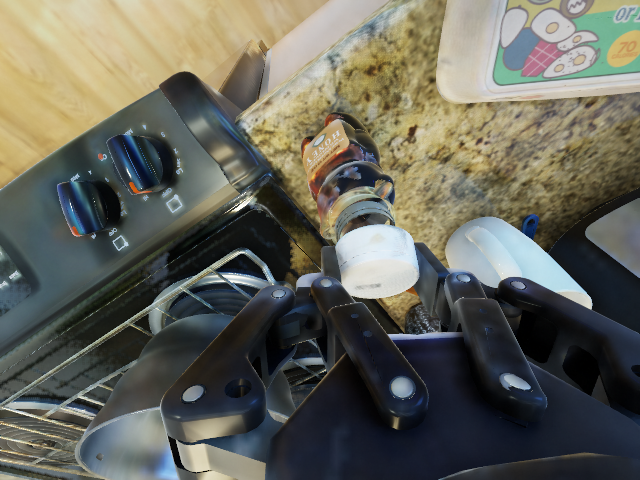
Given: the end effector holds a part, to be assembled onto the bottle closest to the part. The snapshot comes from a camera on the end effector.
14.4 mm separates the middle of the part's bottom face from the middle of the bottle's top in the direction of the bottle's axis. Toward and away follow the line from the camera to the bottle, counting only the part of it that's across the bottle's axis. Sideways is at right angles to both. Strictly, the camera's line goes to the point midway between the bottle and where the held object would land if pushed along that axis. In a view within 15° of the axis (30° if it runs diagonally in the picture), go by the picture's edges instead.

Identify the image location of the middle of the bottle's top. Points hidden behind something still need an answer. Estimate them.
[367, 237]
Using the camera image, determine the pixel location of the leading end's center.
[373, 249]
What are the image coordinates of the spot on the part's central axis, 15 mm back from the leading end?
[377, 273]
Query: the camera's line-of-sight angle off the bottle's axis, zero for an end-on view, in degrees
40°
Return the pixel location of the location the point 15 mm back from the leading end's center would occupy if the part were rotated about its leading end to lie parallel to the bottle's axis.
[380, 268]
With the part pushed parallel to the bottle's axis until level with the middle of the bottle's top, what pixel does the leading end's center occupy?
[367, 232]
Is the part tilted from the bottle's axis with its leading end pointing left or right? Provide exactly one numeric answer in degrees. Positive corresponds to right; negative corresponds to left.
10
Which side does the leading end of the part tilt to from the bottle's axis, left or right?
Right
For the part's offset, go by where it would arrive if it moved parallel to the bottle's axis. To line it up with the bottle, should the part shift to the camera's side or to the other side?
the other side
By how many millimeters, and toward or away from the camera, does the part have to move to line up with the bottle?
2.9 mm away from the camera.
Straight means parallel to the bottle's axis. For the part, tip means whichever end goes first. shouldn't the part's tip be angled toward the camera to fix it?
no
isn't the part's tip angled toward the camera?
yes
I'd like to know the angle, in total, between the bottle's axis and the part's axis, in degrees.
16°
